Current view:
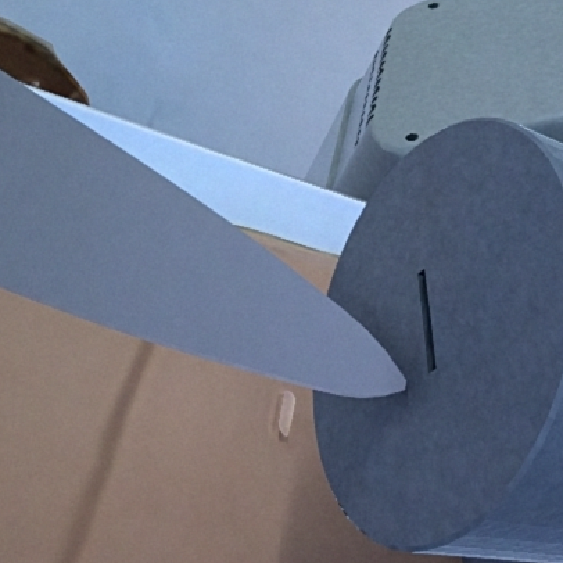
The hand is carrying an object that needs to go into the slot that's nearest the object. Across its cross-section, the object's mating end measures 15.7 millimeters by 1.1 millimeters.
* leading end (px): (403, 385)
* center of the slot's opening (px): (426, 319)
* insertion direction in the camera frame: [0.75, 0.31, 0.59]
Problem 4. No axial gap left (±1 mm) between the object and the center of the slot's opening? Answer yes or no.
yes
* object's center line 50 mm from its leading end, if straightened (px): (55, 314)
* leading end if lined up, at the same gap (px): (424, 318)
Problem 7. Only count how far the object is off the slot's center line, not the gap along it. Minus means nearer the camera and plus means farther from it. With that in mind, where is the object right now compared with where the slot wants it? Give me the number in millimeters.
+1.2 mm
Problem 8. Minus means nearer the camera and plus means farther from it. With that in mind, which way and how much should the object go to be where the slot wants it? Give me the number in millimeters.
-1.2 mm
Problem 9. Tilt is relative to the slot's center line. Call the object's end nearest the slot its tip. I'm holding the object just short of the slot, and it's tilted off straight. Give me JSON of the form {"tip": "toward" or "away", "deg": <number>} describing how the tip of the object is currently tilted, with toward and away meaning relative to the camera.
{"tip": "away", "deg": 18}
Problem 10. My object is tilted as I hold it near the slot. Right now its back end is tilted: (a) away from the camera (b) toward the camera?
b
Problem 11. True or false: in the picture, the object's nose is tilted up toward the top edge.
False
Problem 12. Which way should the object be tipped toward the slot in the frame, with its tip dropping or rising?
rising
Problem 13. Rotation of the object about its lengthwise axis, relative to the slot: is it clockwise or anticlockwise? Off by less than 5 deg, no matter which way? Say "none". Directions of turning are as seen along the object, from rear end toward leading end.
none
